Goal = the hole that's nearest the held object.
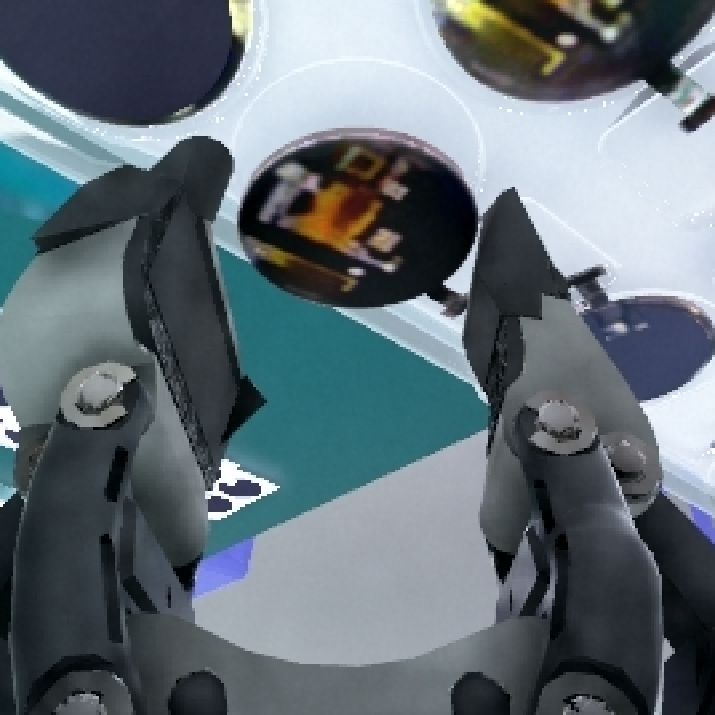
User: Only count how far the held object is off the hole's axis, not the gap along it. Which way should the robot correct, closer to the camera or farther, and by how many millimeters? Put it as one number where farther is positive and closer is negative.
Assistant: -6 mm

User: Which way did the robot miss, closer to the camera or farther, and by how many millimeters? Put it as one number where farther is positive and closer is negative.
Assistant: +6 mm

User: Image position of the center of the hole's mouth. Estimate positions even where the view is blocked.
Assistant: (356, 176)

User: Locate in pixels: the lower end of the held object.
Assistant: (357, 222)

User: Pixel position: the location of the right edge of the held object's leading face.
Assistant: (476, 223)

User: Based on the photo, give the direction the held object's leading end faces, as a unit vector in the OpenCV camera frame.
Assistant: [0.01, -0.73, 0.68]

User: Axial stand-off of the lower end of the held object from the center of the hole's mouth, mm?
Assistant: 7 mm

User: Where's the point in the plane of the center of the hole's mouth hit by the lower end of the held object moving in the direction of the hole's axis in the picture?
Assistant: (357, 200)

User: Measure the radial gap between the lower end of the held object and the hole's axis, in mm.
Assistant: 6 mm
